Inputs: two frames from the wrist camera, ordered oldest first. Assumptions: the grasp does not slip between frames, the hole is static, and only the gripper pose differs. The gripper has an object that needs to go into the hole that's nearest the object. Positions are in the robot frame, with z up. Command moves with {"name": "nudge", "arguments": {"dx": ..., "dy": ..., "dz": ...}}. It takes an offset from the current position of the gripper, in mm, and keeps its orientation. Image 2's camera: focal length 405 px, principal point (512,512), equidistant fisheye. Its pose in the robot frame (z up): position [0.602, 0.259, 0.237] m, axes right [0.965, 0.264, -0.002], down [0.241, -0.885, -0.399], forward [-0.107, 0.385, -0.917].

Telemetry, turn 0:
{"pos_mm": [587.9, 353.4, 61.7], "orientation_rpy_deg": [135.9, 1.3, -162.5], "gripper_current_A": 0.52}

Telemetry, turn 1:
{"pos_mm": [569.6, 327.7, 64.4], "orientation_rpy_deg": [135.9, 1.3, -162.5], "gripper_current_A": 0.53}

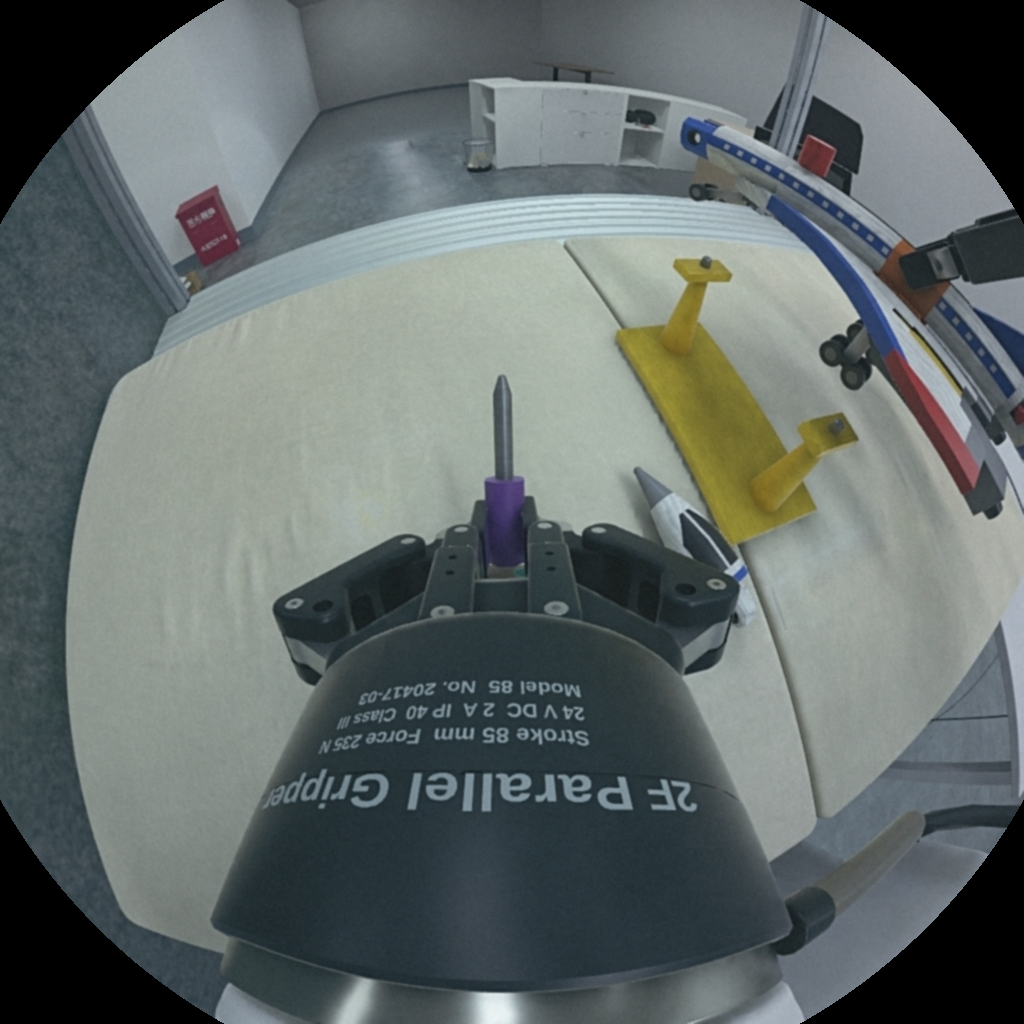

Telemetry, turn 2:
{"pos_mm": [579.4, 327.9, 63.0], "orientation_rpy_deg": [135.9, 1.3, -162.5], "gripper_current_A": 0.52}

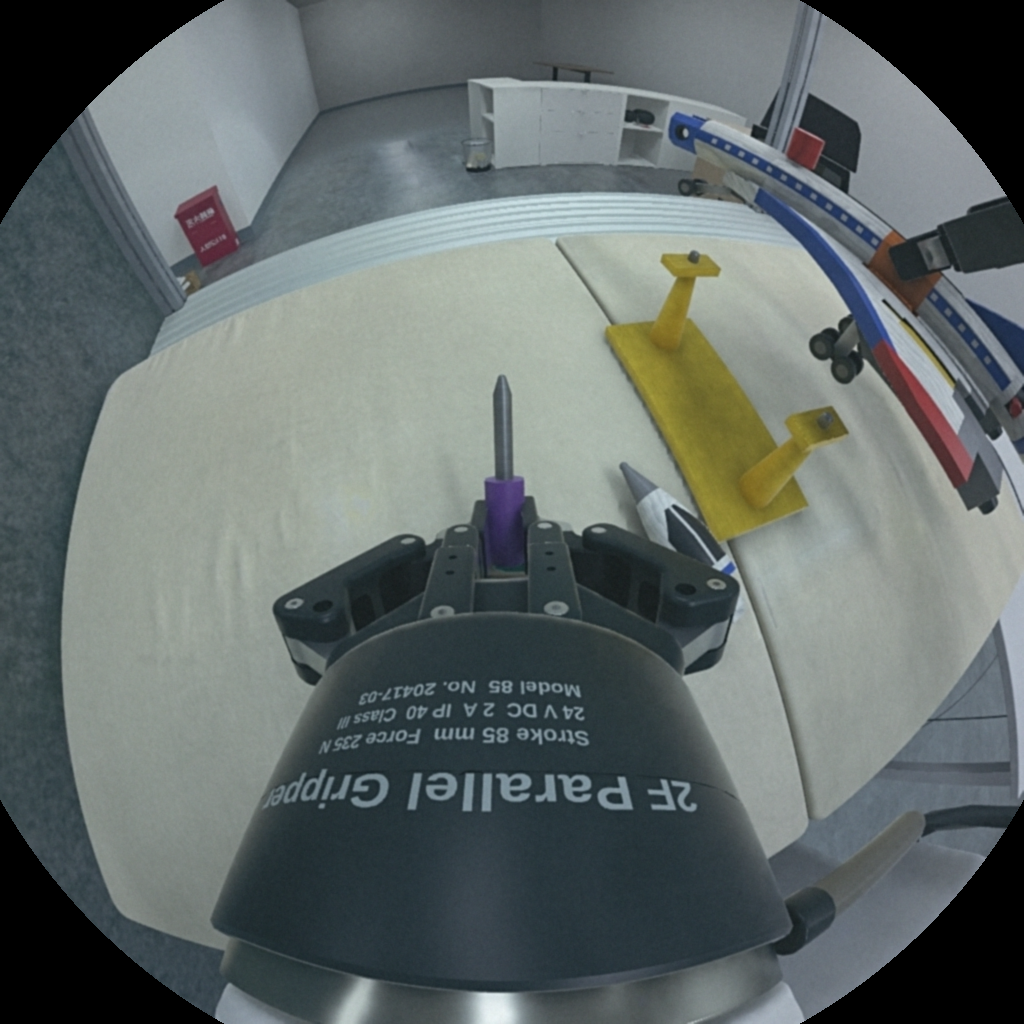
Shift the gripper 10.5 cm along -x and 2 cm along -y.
{"name": "nudge", "arguments": {"dx": -105.0, "dy": -20.0, "dz": 0.0}}
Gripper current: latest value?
0.52 A
